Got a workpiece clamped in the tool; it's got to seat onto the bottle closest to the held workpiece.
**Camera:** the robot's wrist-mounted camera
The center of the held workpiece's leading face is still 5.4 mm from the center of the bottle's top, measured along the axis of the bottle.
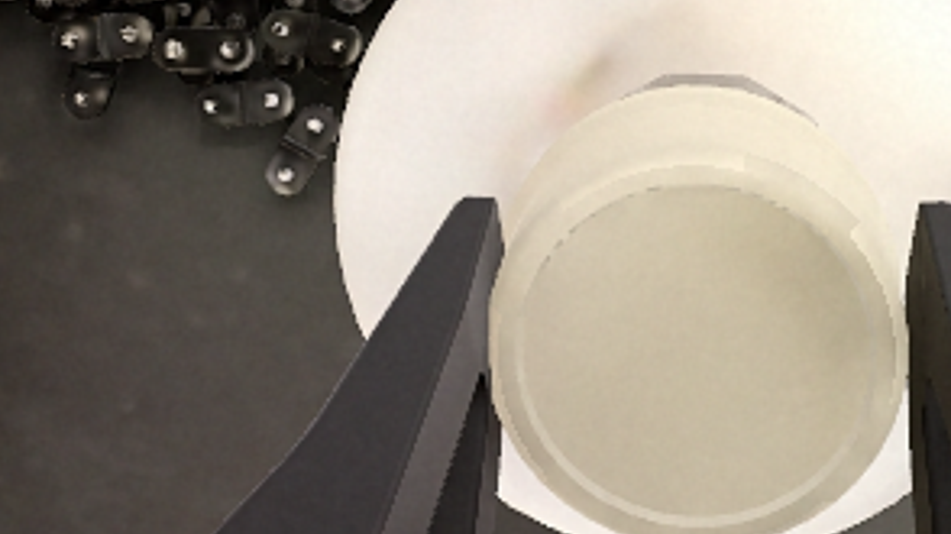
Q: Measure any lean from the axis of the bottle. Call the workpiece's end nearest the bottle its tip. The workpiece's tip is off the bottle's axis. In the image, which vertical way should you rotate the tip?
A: Down

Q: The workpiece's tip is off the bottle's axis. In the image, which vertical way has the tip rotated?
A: Up

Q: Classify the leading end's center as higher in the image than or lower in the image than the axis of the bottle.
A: lower

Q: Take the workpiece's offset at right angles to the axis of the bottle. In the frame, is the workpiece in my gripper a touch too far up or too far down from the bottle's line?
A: down

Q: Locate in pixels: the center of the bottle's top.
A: (702, 222)

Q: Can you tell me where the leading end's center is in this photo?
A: (699, 275)

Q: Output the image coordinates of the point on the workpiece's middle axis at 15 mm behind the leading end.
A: (697, 321)

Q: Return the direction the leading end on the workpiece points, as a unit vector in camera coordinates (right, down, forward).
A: [-0.03, -0.19, 0.98]

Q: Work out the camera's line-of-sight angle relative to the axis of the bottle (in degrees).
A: 4

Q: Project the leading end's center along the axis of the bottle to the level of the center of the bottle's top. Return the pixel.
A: (700, 270)

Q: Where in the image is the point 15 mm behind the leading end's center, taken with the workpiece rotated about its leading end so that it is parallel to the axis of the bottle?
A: (698, 291)
